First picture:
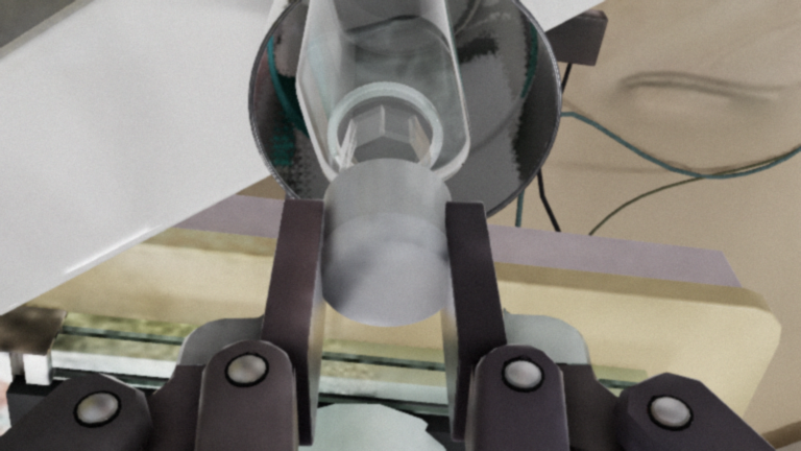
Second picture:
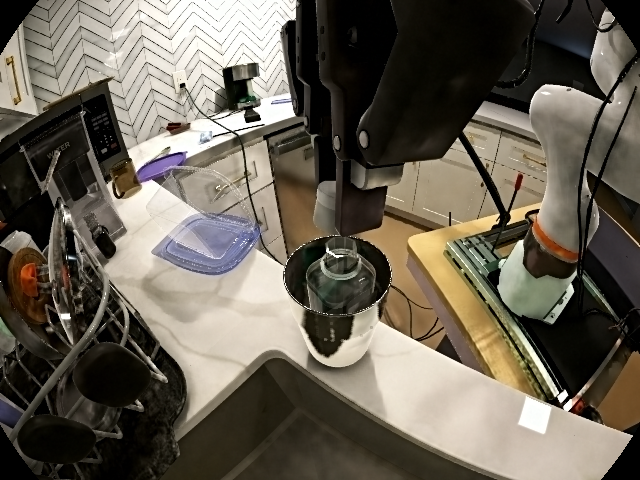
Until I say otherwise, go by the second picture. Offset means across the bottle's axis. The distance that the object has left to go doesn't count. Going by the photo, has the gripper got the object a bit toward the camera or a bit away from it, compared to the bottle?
A bit toward the camera, 0.8 mm.
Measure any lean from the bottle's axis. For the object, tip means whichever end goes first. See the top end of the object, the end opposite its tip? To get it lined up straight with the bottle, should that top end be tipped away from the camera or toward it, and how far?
Toward the camera, 5 degrees.
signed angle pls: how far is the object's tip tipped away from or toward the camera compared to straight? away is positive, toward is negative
-5°
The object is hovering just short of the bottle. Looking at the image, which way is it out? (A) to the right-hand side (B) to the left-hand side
B
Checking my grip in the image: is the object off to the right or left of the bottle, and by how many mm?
Left, 2.7 mm
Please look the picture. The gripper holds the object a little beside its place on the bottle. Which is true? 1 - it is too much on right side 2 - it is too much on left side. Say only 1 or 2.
2
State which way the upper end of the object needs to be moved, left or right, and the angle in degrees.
Left, 11 degrees
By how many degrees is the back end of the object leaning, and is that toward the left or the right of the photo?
11°, toward the right.
